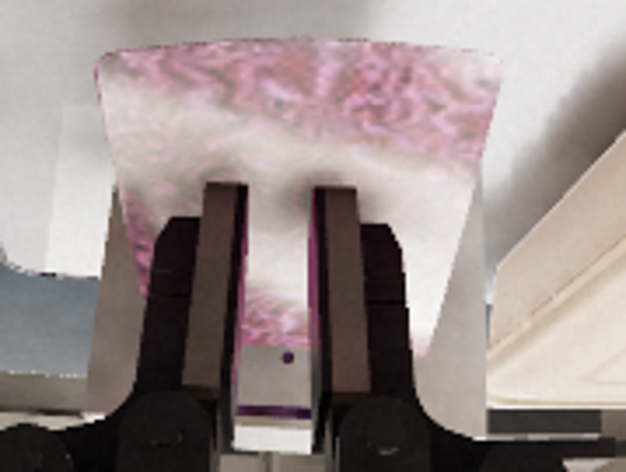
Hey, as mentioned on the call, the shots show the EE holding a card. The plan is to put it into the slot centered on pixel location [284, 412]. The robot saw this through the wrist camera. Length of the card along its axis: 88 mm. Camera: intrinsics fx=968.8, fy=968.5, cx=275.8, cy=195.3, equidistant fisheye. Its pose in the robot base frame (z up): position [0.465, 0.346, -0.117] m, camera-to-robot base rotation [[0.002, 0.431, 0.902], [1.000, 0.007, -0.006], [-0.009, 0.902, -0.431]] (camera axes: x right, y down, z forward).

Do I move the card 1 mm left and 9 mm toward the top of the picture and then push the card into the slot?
No. That move goes the wrong way. Tilt the card's back end 11.0° toward the bottom of the picture, pivoting on its leading end. Move the card 1 mm left and 9 mm toward the bottom of the picture. Then guide it straight in.
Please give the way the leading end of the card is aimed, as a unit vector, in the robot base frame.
[0.98, -0.01, 0.19]
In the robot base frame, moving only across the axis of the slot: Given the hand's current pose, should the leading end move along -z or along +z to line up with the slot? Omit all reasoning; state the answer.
+z
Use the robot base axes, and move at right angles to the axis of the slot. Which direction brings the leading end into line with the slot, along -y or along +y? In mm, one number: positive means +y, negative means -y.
-1
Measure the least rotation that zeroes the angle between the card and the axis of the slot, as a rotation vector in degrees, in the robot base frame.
[0, 11, 0]
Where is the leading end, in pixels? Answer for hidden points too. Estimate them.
(288, 348)
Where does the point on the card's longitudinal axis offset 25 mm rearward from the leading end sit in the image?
(291, 286)
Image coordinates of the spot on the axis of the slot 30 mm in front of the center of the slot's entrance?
(285, 378)
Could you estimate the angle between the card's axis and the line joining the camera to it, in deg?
27.5°
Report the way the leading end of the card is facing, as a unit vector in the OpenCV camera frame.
[-0.01, 0.60, 0.80]
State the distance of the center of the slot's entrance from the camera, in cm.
22.0 cm
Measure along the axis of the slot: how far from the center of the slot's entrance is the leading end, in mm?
Hard to tell from nearly end-on: about 15 to 38 mm. A look from the side would settle it.
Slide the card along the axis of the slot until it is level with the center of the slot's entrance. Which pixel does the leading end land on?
(288, 374)
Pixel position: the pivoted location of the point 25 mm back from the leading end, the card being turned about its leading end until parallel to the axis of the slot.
(290, 310)
